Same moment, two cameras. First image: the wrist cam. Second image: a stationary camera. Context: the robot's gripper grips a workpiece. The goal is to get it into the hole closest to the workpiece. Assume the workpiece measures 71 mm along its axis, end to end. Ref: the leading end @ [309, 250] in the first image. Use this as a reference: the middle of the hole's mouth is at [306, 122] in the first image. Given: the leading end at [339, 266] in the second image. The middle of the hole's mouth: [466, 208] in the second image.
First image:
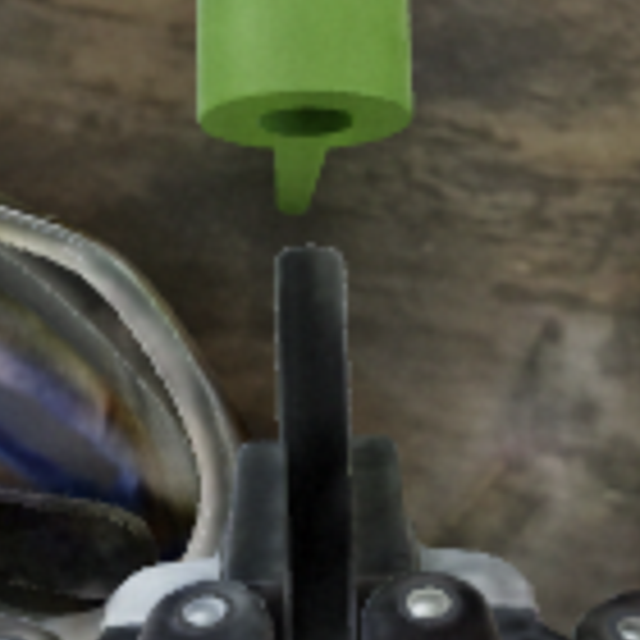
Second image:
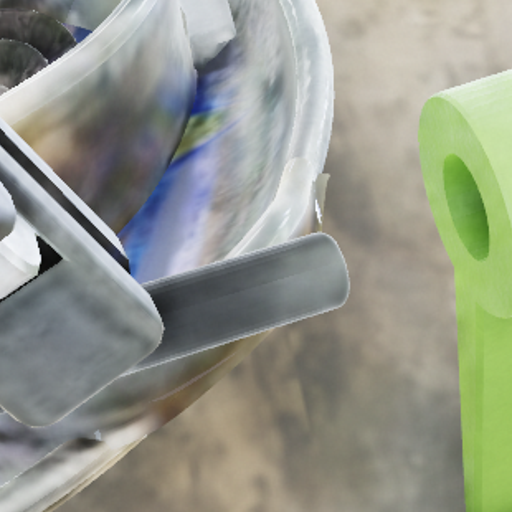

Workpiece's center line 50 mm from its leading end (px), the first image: [319, 619]
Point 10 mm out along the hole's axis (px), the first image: [307, 189]
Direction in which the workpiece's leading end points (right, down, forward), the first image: [-0.04, -0.97, 0.26]
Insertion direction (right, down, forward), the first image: [-0.04, -0.97, 0.22]
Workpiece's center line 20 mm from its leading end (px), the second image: [197, 310]
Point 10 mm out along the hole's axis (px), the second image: [397, 230]
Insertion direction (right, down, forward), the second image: [0.93, -0.32, 0.20]
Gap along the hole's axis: 18.6 mm
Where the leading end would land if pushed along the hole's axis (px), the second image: [466, 223]
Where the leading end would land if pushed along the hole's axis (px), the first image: [306, 127]

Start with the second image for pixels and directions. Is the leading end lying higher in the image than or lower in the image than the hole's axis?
Lower

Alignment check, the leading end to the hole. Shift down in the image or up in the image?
Up

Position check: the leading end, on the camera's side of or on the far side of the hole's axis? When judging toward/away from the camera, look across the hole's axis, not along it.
Far side

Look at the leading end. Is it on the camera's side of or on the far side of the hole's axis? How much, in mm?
Far side, 1.9 mm

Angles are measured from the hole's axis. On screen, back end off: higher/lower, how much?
Higher, 2°

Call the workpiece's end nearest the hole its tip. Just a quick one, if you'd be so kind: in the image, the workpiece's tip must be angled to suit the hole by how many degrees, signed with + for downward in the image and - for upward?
-2°

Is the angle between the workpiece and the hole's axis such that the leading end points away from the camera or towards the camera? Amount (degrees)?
Away, 2°

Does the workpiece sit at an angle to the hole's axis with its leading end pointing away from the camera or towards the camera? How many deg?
Away, 2°
